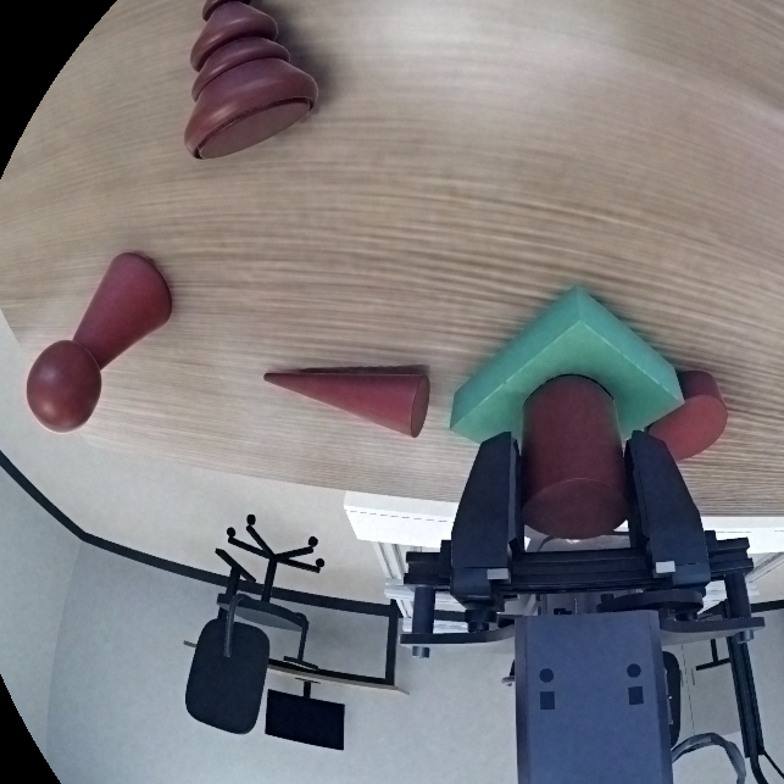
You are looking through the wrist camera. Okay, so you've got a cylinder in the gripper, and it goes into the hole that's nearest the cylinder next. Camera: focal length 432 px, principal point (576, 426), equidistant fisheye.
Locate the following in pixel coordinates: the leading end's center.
(571, 414)

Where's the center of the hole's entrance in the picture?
(571, 415)

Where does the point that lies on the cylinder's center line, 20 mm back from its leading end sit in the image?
(575, 460)

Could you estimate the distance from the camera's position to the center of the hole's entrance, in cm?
15.9 cm

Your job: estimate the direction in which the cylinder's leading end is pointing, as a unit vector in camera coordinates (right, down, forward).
[-0.08, -0.78, 0.62]

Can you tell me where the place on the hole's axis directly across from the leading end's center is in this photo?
(572, 419)

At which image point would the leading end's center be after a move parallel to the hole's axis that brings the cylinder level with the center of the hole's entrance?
(570, 409)

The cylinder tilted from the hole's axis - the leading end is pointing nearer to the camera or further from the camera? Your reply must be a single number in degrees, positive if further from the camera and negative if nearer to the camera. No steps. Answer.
1

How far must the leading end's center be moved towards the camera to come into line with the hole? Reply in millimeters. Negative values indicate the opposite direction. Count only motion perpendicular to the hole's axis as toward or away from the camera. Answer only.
-3

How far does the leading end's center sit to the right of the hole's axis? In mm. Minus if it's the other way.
0

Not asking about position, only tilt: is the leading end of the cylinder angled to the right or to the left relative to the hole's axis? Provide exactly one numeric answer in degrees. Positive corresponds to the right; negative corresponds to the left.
0

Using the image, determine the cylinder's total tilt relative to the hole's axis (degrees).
1

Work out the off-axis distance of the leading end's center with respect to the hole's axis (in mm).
3
